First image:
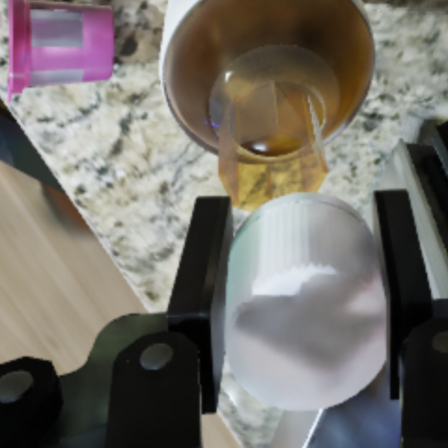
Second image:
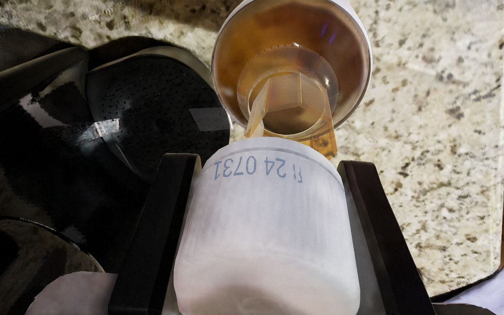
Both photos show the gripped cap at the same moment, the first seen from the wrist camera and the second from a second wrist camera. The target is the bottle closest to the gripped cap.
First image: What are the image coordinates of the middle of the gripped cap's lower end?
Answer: x=302, y=258

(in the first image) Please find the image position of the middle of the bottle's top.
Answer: x=274, y=173

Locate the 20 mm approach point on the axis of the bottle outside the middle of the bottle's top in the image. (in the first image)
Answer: x=279, y=230

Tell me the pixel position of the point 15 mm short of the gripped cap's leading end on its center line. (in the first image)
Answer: x=308, y=306

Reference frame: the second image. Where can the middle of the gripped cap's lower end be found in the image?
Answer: x=269, y=195

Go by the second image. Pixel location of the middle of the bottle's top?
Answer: x=291, y=143

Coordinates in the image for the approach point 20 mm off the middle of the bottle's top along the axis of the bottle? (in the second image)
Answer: x=289, y=188

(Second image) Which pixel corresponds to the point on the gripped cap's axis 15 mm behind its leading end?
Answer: x=264, y=256

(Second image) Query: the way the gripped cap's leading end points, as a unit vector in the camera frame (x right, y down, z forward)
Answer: [0.10, -0.63, 0.77]

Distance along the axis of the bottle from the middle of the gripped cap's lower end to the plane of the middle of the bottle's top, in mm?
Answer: 26.4 mm

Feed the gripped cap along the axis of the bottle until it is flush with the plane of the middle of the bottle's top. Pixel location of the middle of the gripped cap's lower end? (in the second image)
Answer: x=276, y=134

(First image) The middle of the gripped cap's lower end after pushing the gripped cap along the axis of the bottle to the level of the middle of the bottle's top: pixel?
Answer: x=292, y=181

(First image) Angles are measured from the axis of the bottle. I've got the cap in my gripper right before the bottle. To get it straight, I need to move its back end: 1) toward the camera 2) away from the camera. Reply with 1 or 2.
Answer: 2

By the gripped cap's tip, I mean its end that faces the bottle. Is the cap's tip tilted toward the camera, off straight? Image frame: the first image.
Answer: No.

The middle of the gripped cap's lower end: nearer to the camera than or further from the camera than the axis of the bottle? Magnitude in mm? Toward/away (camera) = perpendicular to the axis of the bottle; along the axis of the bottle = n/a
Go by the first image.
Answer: further, 2.8 mm

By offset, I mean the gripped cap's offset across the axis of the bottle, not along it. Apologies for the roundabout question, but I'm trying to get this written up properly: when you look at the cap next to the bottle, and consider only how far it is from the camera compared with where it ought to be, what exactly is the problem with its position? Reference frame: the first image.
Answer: It's too far from the camera
